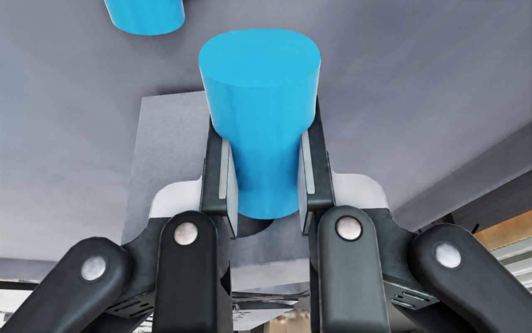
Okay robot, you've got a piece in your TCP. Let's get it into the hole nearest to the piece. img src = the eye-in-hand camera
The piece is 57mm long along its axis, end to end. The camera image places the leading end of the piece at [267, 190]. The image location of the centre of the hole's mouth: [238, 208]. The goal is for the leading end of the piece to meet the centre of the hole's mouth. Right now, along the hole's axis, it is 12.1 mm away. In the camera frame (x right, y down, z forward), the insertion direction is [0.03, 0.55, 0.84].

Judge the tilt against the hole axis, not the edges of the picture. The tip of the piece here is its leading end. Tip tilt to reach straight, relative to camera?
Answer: 4° away from the camera.
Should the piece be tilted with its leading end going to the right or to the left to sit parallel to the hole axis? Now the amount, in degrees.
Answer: Right, 2°
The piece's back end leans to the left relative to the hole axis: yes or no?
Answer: No
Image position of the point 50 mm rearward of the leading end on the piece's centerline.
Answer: [266, 81]
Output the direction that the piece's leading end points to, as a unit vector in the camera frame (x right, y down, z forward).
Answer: [0.01, 0.61, 0.79]
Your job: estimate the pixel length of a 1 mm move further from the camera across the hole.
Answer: 2.2
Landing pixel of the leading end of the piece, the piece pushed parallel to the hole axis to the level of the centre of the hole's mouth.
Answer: [268, 204]
